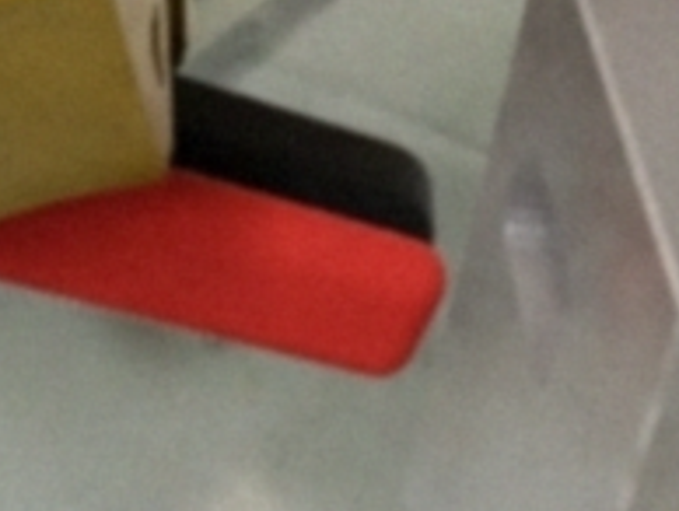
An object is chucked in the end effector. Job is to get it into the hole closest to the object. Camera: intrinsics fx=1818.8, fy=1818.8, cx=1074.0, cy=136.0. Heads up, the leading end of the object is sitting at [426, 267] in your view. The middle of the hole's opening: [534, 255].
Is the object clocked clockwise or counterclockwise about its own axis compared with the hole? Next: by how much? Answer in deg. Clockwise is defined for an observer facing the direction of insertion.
6° counterclockwise
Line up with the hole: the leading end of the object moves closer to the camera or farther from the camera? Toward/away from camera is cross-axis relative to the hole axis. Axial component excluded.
Farther
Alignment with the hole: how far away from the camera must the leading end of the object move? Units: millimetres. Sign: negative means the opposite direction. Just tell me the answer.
2.6
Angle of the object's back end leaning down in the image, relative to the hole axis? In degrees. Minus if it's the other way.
-15
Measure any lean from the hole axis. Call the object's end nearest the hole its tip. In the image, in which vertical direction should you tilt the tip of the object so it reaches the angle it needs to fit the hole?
Up
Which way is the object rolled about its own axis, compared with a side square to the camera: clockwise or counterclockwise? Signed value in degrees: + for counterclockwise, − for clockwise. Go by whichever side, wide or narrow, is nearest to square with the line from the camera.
-30
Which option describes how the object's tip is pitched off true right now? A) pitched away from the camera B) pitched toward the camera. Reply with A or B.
A
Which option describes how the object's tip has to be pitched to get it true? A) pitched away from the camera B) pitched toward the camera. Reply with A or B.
B
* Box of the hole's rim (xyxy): [505, 142, 569, 384]
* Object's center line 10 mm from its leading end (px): [284, 225]
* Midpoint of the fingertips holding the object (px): [76, 159]
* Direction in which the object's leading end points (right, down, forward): [0.80, 0.32, 0.50]
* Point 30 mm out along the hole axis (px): [83, 238]
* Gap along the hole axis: 8.3 mm
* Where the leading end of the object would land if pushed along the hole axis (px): [543, 271]
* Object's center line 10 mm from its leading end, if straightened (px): [276, 262]
